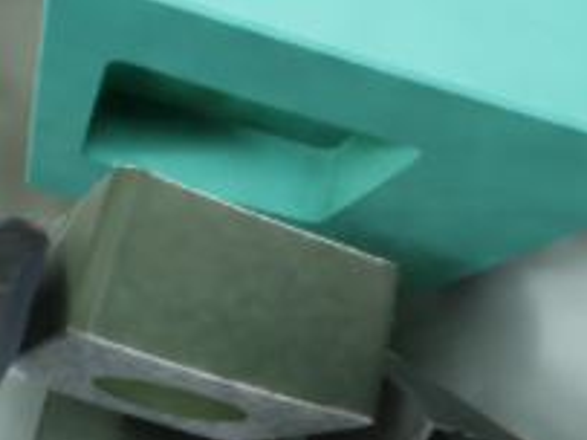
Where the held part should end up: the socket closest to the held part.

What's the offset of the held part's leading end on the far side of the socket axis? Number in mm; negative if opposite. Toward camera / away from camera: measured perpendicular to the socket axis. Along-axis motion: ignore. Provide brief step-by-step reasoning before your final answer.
Leading end at (206, 247), socket at (231, 156)
Gap along the axis ≈ 13.3 mm
Pushed straight in, it lands at (229, 155)
Its miss has a component of 0.0 px towards the camera
Scale that way ≈ 2.47 px/mm
Offset = 0.0 / 2.47 = 0.0 mm
Final answer: 0.0
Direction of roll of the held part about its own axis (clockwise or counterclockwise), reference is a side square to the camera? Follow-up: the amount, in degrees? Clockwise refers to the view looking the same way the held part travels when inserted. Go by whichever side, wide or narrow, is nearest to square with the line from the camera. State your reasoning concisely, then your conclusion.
Across its leading end, its midline runs from (75, 197) to (326, 289)
Square to the camera, that would run from (70, 213) to (343, 277)
So it's rolled about 20° clockwise
Final answer: 20 deg clockwise
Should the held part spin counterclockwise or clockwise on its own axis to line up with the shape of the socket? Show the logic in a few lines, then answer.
Across its leading end, its midline runs from (75, 197) to (326, 289)
Matched to the socket, that would run from (70, 205) to (337, 283)
So it's rolled about 10° clockwise
Final answer: Counterclockwise
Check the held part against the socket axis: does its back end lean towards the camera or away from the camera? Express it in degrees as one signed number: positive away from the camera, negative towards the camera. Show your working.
If it were straight, the held part would be seen about 76° from end-on
It's seen about 69° from end-on
Its back end leans 76 - 69 = 7° towards the camera, so its leading end points away from the camera
Final answer: -7
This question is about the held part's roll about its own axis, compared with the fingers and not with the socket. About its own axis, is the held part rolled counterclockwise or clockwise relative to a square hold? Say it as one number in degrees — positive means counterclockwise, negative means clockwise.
-8
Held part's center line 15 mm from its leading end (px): (179, 355)
